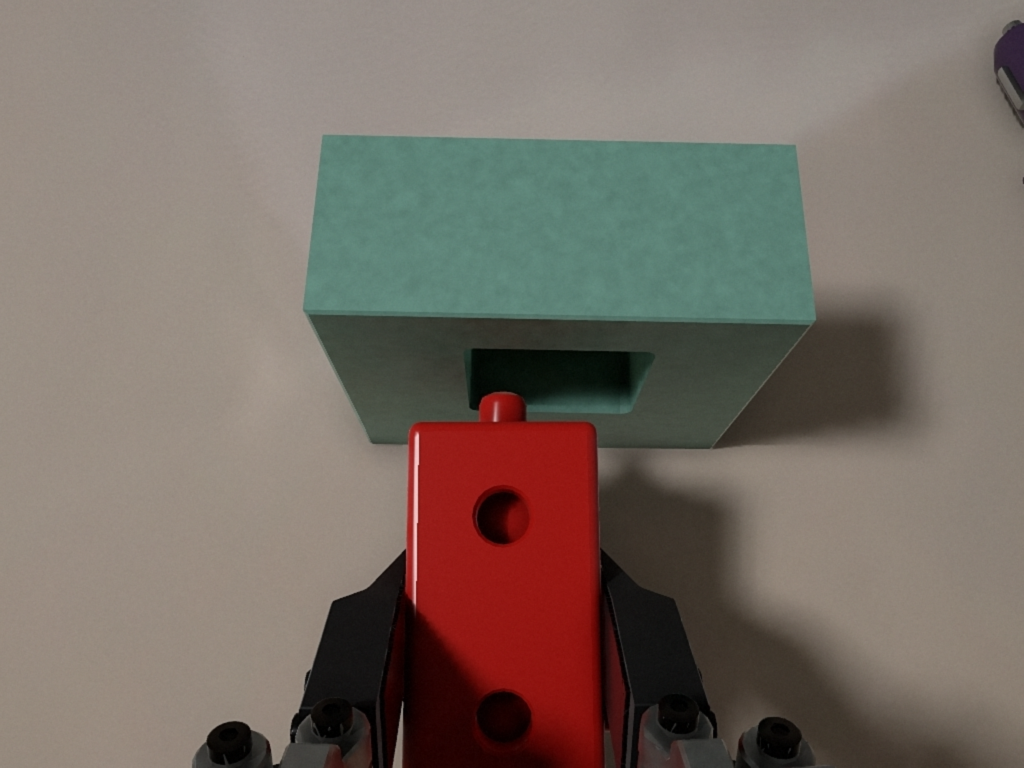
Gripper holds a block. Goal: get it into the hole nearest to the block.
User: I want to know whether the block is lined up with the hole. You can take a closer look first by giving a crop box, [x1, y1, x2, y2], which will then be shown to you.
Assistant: [180, 148, 800, 768]
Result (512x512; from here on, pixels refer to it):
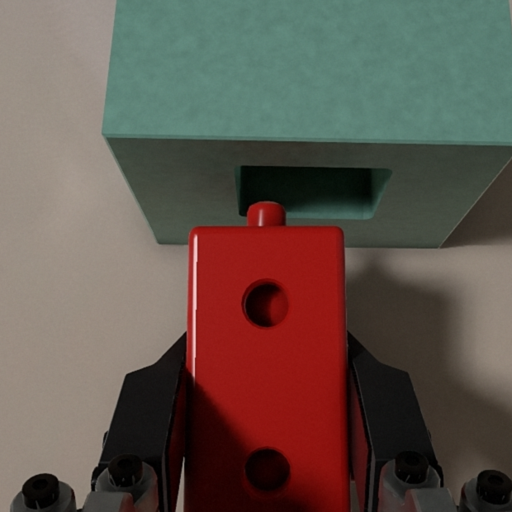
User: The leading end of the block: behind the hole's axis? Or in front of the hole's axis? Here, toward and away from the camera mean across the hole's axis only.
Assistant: In front
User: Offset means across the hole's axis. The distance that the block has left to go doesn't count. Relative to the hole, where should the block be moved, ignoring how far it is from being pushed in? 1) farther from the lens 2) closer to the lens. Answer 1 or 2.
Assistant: 1
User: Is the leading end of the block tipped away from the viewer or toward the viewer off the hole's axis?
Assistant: Toward
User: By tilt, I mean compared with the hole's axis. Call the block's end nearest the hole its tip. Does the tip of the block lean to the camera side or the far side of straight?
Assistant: It leans to the camera side, by 9°.
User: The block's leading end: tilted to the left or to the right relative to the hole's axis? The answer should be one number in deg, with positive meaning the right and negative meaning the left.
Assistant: -1
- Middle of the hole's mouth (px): (309, 195)
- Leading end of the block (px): (266, 203)
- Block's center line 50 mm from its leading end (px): (267, 412)
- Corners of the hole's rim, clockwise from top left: (233, 165), (394, 168), (371, 219), (239, 216)
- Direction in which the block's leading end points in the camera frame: [0.00, -0.98, 0.20]
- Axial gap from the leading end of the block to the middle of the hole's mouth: 3.6 mm
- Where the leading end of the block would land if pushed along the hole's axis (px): (266, 189)
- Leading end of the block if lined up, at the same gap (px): (309, 208)
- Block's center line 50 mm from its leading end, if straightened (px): (261, 413)
